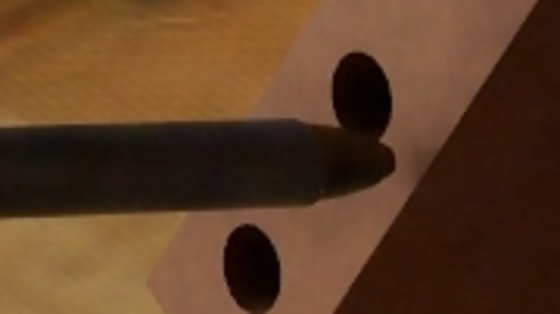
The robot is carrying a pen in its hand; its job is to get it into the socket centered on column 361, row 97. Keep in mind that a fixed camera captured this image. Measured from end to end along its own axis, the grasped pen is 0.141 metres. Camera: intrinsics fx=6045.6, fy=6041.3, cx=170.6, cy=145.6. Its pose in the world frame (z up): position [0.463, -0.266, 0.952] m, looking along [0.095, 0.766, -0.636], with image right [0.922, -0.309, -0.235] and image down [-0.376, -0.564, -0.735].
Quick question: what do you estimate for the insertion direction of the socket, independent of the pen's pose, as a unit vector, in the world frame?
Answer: [0.81, 0.27, -0.52]
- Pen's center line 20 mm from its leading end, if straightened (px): (249, 173)
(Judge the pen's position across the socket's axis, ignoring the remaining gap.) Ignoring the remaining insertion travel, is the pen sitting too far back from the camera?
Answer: No.
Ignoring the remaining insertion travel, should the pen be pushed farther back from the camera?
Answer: Yes.
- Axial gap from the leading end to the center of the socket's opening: 2.9 mm
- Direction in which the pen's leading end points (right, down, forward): [0.82, -0.02, 0.57]
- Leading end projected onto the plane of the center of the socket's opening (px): (409, 158)
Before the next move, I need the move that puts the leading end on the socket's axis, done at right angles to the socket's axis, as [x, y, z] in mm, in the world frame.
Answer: [-1.7, 9.9, 2.5]
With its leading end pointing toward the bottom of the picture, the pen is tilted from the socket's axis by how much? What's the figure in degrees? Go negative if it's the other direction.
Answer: +3
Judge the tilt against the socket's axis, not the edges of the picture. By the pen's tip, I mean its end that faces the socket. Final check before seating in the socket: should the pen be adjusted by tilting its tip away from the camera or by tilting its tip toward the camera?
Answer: It should be adjusted by tilting its tip 3° away from the camera.
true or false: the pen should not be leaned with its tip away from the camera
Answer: false
